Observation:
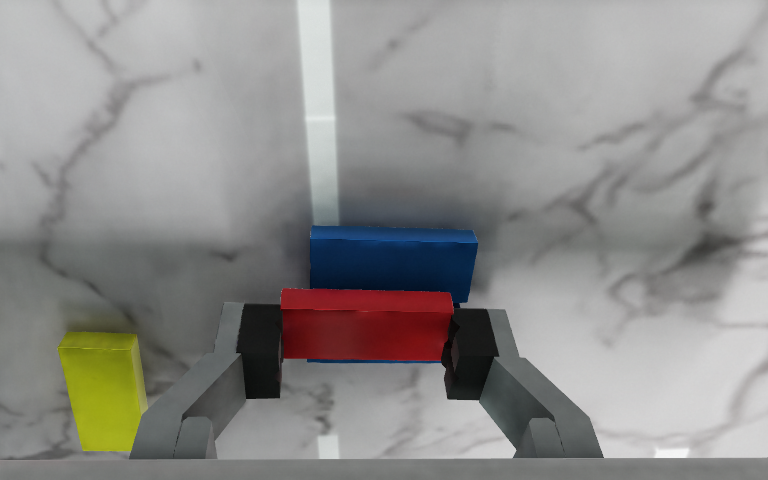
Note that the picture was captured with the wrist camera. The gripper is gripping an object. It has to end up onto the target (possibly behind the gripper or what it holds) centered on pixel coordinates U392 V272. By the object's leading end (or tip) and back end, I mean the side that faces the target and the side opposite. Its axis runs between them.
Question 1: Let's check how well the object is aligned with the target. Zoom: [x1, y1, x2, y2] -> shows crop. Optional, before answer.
[160, 70, 570, 480]
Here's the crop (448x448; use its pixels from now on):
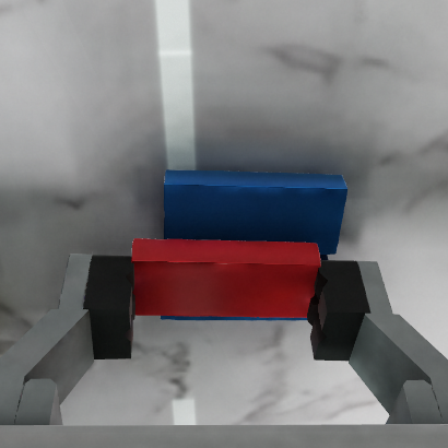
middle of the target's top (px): (254, 221)
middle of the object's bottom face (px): (223, 267)
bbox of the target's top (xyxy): [162, 183, 349, 256]
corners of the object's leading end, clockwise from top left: (132, 237), (318, 242), (305, 295), (134, 292)
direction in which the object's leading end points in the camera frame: [-0.05, -0.65, 0.76]
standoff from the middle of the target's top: 4.7 mm
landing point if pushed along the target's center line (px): (223, 255)
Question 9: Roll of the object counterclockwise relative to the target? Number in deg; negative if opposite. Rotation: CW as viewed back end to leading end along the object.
-1
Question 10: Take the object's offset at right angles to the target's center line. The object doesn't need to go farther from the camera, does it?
No, it doesn't.
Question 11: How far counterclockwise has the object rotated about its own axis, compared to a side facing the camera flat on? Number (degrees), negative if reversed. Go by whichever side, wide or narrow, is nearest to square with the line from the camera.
-6
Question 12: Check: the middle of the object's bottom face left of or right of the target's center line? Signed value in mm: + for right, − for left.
-8.3
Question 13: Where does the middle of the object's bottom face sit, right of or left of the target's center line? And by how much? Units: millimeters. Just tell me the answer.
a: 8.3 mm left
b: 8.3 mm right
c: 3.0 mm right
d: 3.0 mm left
a
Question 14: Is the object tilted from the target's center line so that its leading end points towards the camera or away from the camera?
towards
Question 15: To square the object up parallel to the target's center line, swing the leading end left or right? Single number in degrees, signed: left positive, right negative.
1
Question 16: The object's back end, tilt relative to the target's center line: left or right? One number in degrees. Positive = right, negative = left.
-1
